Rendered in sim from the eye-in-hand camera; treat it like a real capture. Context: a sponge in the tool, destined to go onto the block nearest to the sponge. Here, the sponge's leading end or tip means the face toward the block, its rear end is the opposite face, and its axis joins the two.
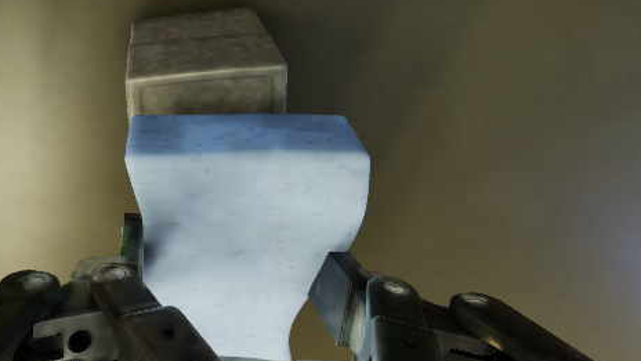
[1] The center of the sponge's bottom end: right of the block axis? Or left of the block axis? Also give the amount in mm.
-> 2.6 mm right
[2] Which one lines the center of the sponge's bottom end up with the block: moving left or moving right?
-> left
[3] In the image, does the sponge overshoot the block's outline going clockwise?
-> Yes.
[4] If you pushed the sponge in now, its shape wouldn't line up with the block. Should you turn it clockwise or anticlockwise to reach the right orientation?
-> Turn it anticlockwise.
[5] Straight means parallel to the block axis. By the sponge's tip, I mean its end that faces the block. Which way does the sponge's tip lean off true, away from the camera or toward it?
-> Toward
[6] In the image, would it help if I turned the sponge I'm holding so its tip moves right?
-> No
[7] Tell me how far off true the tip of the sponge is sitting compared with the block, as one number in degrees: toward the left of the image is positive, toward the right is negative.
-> -2°
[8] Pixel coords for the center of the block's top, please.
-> [211, 222]
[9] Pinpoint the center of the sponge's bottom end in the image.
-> [220, 234]
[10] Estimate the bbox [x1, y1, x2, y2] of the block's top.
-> [121, 61, 290, 328]
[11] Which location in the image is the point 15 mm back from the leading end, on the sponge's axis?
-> [224, 269]
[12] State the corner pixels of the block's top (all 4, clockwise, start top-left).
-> [121, 76], [290, 61], [272, 320], [158, 328]
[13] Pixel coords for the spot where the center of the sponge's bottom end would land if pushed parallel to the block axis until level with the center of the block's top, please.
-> [218, 220]
